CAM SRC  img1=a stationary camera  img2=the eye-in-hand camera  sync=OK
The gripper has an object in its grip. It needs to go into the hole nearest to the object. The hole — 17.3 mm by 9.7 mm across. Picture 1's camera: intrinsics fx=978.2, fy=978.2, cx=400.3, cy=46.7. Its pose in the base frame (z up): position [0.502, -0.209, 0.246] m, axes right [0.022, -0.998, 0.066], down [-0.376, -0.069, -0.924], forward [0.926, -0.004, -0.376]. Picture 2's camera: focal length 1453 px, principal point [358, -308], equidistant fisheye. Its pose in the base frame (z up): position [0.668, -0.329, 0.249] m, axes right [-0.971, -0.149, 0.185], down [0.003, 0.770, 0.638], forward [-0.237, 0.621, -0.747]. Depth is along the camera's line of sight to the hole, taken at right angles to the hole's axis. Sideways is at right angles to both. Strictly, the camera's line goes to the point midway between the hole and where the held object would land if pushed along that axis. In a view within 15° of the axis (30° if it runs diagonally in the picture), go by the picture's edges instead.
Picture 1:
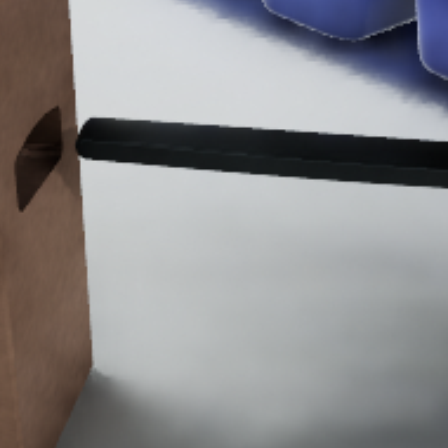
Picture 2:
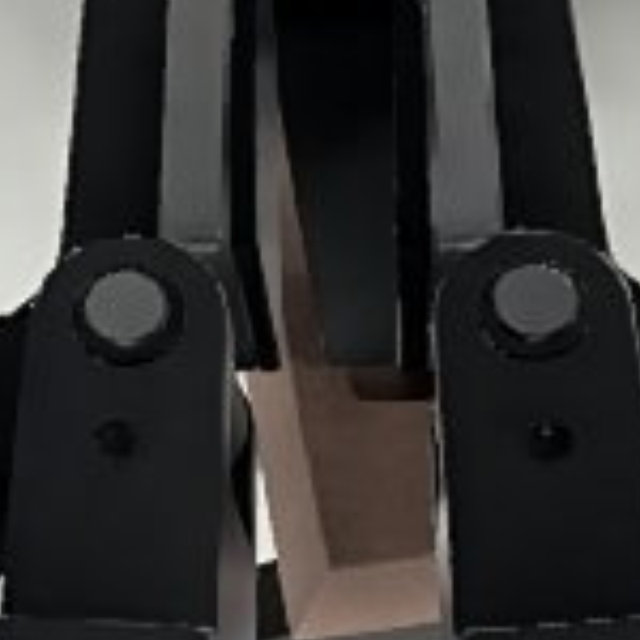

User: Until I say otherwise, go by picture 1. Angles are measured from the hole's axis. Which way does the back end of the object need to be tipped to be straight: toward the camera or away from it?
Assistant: The back end needs to be tipped toward the camera.
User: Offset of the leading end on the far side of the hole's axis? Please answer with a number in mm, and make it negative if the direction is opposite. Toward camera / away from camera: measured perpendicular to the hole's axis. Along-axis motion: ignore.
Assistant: 6.1
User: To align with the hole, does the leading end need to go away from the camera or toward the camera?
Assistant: Toward
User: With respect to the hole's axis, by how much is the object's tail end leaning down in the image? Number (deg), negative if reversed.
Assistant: 0.1
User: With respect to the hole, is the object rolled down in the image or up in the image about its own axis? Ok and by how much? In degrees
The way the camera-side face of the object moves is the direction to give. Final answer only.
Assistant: 7.1° up
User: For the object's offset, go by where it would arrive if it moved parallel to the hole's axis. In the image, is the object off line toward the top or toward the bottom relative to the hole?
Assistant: Toward the top
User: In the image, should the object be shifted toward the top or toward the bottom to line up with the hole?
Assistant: Toward the bottom
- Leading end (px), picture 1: [78, 135]
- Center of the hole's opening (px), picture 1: [39, 153]
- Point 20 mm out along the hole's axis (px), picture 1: [183, 163]
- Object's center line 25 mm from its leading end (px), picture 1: [251, 148]
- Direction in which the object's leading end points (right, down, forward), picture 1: [-0.98, -0.09, -0.20]
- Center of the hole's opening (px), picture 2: [414, 366]
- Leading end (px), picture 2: [365, 359]
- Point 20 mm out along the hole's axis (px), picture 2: [445, 296]
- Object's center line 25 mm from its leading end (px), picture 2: [357, 253]
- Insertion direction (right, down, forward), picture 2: [-0.15, 0.77, 0.62]
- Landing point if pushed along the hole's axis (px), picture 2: [361, 369]
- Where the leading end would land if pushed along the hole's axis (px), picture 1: [56, 134]
